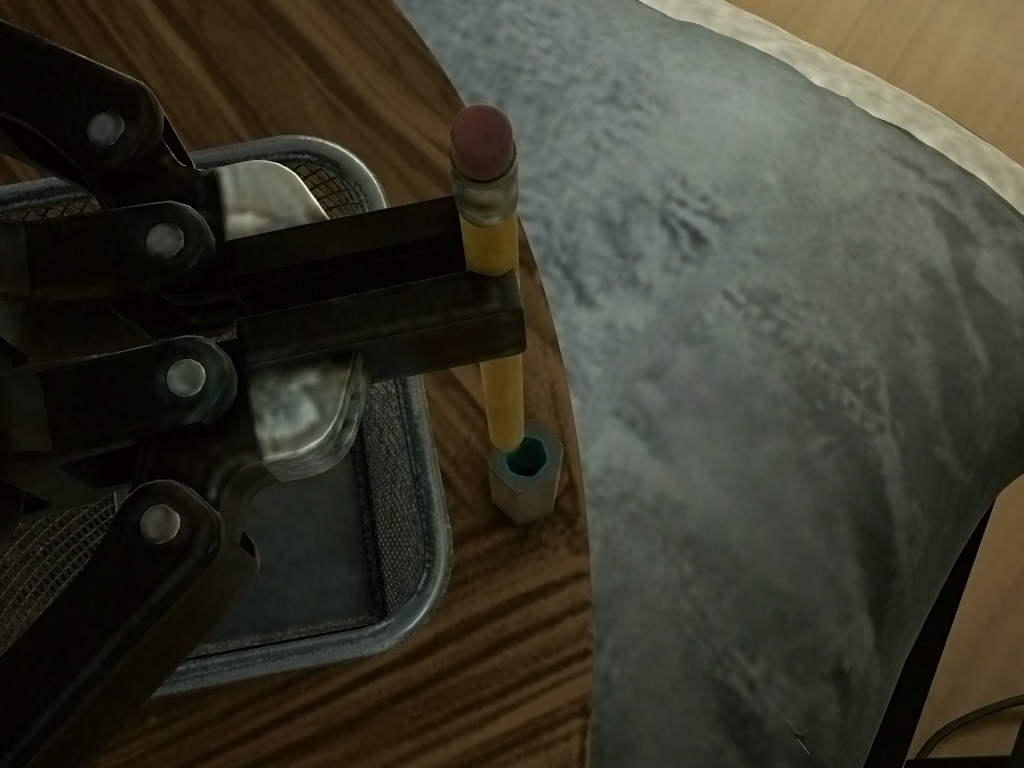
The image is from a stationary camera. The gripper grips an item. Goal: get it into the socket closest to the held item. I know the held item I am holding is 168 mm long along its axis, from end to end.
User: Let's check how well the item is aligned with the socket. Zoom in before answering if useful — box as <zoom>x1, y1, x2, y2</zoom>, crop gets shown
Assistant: <zoom>450, 400, 570, 520</zoom>
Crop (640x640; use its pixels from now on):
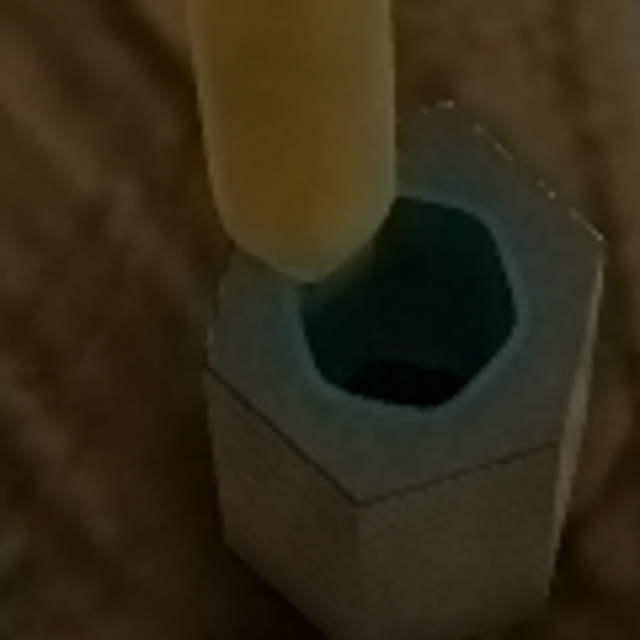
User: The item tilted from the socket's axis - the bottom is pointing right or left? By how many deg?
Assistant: 0 degrees
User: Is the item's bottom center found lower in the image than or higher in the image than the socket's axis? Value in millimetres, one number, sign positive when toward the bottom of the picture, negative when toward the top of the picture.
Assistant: 0
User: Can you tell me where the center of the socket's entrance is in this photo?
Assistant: (404,301)
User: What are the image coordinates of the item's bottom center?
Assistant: (310,271)
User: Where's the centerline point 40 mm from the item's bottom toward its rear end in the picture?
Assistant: (290,43)
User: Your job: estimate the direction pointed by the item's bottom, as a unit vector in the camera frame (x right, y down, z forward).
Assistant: [0.02, 0.25, 0.97]
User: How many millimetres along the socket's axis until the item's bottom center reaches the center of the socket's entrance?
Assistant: Hard to tell when looking along the axis: probably 0 to 26 mm. A look from the side would settle it.
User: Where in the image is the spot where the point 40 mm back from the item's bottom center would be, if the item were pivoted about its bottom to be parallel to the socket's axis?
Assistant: (297,48)
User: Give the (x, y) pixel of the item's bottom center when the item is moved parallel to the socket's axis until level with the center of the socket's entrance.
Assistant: (312,306)
